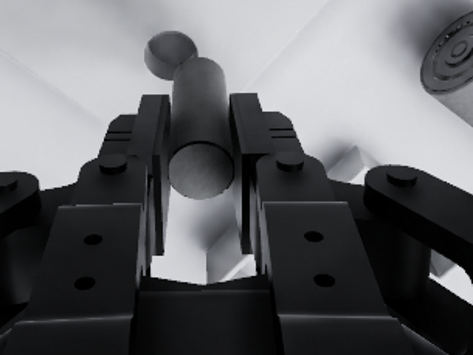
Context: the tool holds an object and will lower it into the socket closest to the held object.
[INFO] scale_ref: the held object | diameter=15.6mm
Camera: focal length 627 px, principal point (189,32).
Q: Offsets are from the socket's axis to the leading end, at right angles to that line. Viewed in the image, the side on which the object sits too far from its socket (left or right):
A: Right
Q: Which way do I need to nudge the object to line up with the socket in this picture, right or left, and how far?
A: Left, 9 mm
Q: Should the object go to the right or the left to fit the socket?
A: It should go to the left.
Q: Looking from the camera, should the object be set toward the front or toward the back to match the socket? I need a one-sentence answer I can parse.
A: It should be set toward the front.
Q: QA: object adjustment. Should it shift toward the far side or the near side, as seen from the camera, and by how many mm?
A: Near side, 3 mm
